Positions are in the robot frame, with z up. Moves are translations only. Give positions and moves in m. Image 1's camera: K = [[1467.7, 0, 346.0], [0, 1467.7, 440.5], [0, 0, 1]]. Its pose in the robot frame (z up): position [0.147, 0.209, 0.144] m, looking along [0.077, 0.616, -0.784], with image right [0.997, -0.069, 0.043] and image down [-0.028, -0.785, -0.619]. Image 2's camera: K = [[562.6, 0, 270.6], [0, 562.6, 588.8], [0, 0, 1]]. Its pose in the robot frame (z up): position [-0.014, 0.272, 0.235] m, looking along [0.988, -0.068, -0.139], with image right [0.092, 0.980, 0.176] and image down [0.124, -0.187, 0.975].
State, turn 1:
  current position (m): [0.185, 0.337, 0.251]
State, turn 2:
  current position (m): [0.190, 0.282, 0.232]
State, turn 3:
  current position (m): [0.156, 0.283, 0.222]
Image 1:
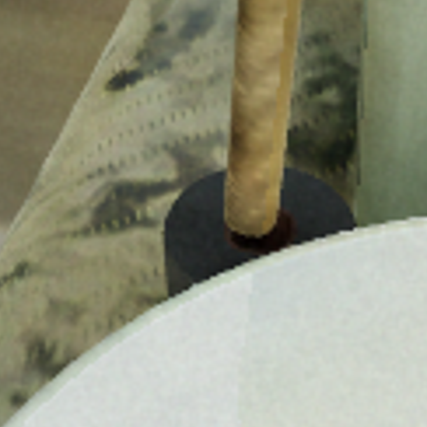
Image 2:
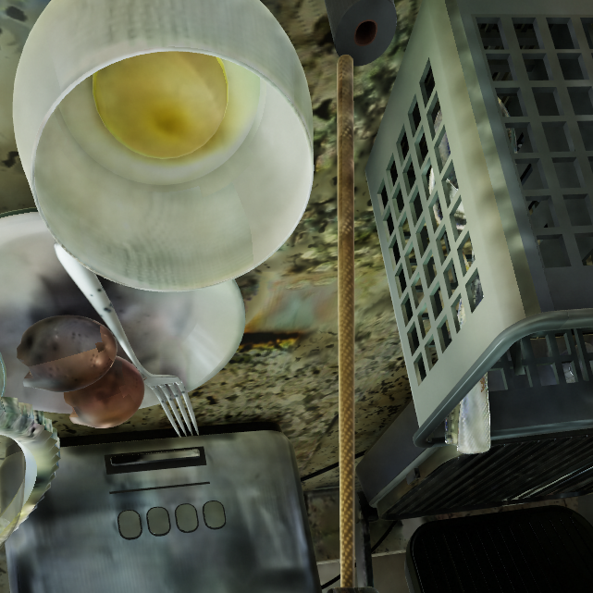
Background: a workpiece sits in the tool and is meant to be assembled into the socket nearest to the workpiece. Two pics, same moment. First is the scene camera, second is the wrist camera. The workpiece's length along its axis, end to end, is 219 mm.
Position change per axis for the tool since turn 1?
[-0.029, -0.054, -0.029]
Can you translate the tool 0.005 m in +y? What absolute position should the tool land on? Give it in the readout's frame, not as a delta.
[0.156, 0.288, 0.222]
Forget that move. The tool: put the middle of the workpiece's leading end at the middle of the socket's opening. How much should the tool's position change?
[0.001, 0.009, -0.010]
